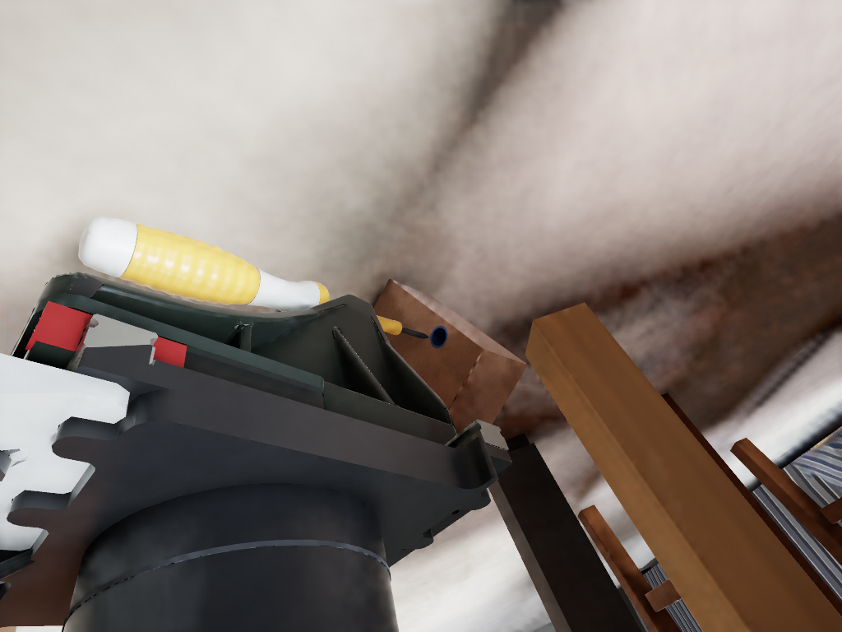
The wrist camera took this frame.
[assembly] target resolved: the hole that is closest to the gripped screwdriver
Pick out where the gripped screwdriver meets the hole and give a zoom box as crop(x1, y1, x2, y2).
crop(370, 310, 470, 410)
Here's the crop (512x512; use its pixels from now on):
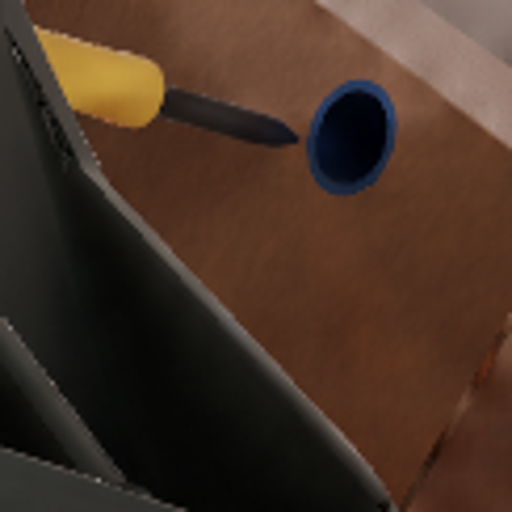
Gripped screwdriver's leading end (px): [297, 139]
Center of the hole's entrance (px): [351, 137]
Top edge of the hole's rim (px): [366, 91]
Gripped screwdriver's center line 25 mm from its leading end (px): [106, 84]
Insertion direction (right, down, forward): [0.68, 0.26, 0.68]
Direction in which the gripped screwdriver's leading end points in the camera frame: [0.66, 0.22, 0.72]
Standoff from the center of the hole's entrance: 5 mm
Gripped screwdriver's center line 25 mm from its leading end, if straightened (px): [100, 73]
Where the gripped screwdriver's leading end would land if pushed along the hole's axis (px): [330, 151]
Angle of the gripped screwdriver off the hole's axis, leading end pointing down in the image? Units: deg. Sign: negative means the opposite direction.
-2
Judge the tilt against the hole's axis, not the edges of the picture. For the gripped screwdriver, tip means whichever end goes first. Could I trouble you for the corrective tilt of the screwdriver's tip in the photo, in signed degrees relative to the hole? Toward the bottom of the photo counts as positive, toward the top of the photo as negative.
+2°
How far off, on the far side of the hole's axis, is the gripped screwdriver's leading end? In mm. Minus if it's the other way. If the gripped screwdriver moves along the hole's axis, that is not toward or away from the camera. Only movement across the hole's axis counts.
2
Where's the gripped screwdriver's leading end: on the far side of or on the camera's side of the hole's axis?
Far side
